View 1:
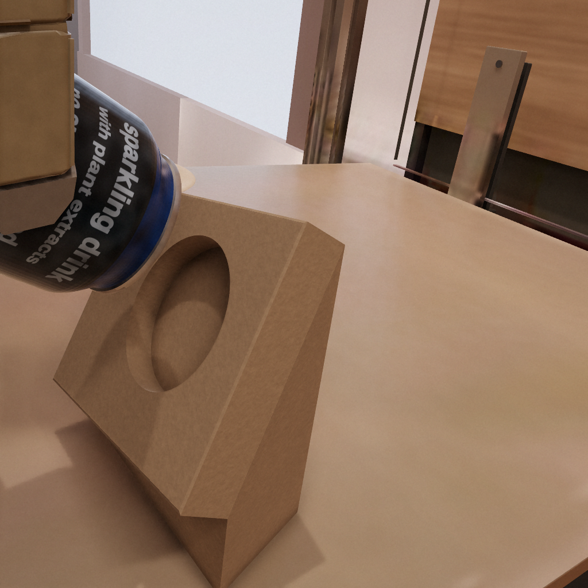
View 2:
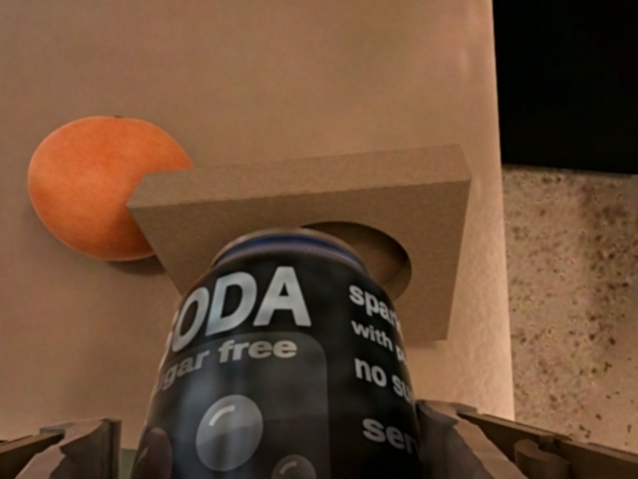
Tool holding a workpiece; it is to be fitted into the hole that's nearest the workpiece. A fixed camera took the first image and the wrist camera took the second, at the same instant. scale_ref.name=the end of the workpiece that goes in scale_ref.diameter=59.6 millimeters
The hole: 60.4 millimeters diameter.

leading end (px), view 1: [130, 223]
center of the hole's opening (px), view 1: [174, 311]
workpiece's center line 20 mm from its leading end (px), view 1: [82, 198]
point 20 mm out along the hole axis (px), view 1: [127, 294]
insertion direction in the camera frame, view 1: [0.66, 0.32, 0.68]
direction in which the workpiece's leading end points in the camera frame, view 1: [0.60, 0.33, 0.73]
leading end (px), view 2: [290, 287]
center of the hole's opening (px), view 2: [336, 275]
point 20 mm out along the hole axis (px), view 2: [335, 316]
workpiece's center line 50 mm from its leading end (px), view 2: [283, 445]
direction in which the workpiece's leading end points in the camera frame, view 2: [-0.02, -0.68, 0.74]
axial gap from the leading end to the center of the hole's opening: 24 mm
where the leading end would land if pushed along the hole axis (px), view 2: [296, 237]
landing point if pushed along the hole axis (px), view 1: [182, 247]

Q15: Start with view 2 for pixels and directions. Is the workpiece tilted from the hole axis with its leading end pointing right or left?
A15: left

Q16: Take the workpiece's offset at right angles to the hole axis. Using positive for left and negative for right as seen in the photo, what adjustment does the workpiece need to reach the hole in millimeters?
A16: -17 mm

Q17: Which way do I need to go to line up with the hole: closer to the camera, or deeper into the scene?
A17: Deeper into the scene.

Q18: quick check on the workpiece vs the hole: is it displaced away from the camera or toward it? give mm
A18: toward the camera, 20 mm

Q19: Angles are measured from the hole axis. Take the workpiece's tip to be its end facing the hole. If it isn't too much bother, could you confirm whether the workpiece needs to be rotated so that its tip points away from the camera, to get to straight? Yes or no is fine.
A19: No

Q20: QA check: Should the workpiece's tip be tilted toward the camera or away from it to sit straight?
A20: The tip should be tilted 2.7° toward the camera.
